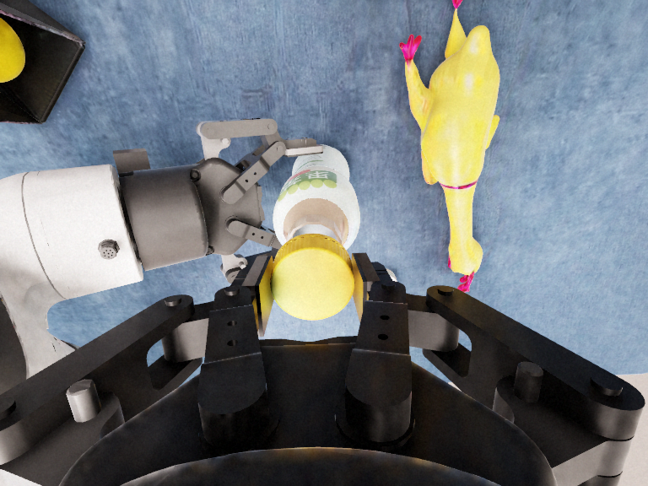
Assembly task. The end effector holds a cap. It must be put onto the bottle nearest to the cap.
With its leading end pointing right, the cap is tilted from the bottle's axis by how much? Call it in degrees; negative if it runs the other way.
-1
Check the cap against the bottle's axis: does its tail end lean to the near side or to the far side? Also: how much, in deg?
0 degrees
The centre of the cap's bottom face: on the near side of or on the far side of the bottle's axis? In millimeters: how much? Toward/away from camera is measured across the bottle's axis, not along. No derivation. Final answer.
Near side, 3.1 mm
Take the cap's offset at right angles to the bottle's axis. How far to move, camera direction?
3.1 mm away from the camera.
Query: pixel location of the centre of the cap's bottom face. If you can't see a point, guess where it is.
x=312, y=269
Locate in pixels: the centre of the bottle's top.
x=314, y=248
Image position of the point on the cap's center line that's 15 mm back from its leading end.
x=312, y=284
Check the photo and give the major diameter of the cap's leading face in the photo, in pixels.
78 px
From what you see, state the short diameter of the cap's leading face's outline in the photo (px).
69 px
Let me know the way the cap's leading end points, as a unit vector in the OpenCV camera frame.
[-0.02, -0.40, 0.91]
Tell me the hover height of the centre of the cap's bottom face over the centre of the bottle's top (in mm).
31.7 mm
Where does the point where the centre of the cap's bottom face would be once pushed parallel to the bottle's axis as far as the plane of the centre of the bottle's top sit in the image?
x=314, y=243
